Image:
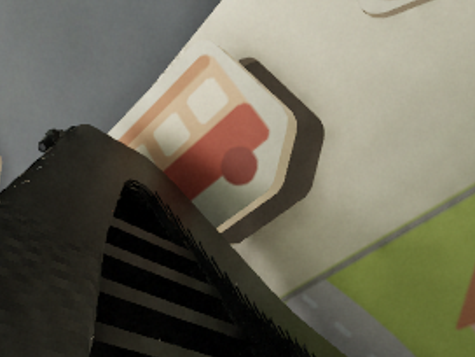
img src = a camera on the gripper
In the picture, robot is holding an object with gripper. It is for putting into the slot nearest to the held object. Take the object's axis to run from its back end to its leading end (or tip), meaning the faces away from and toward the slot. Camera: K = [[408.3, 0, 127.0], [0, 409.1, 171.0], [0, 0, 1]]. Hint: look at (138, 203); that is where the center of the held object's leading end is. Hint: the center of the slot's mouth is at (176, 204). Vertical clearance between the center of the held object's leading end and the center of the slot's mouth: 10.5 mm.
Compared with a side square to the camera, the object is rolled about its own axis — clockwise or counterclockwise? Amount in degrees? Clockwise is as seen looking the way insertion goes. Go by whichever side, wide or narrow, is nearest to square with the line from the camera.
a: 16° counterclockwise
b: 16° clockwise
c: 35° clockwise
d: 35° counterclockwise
d

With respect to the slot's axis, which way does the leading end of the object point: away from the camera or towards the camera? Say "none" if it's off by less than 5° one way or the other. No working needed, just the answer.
away
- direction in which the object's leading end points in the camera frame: [0.64, 0.07, 0.76]
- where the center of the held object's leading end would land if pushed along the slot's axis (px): (175, 203)
